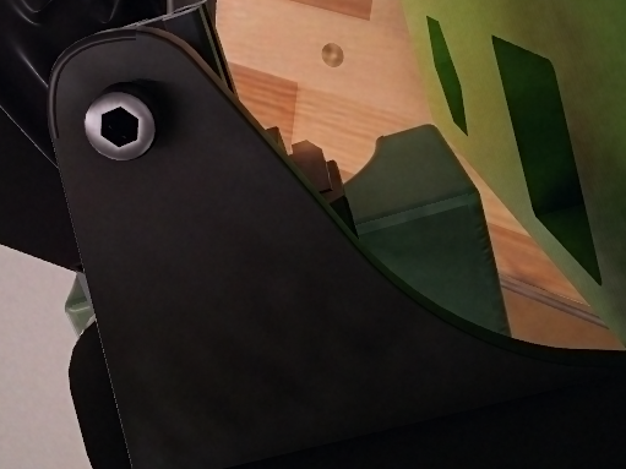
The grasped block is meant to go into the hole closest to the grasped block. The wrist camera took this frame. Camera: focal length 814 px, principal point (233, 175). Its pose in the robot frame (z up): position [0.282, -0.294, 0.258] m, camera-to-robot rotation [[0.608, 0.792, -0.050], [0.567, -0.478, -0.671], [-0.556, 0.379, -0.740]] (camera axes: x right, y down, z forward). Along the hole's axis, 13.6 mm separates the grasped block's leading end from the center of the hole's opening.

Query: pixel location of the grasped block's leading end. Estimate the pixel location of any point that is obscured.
(476, 233)
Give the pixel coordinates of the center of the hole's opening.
(541, 150)
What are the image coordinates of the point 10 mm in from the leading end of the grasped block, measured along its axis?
(413, 250)
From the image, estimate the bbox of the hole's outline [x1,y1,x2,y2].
[490, 34, 604, 290]
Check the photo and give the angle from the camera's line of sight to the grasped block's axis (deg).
83
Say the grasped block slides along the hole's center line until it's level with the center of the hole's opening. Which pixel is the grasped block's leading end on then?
(563, 209)
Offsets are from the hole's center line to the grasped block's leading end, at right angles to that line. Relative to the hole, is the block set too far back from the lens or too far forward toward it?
Too far forward toward the lens, 1.4 mm.
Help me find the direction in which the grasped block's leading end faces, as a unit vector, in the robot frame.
[0.36, 0.77, -0.53]
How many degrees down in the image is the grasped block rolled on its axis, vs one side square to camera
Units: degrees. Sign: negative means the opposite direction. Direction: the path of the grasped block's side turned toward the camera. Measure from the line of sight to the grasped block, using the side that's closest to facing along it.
31
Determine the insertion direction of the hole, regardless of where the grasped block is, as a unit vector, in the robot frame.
[0.36, 0.76, -0.53]
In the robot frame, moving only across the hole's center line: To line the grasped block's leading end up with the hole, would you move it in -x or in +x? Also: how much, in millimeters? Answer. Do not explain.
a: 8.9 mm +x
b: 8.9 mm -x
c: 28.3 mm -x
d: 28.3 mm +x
b
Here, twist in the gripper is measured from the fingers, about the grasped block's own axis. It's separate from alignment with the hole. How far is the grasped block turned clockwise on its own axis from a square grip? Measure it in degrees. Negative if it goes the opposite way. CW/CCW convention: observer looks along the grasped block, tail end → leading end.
7
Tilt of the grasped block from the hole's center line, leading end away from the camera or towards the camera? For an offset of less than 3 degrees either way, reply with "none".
none
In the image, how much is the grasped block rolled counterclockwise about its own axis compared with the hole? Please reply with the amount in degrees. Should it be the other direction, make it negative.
-8
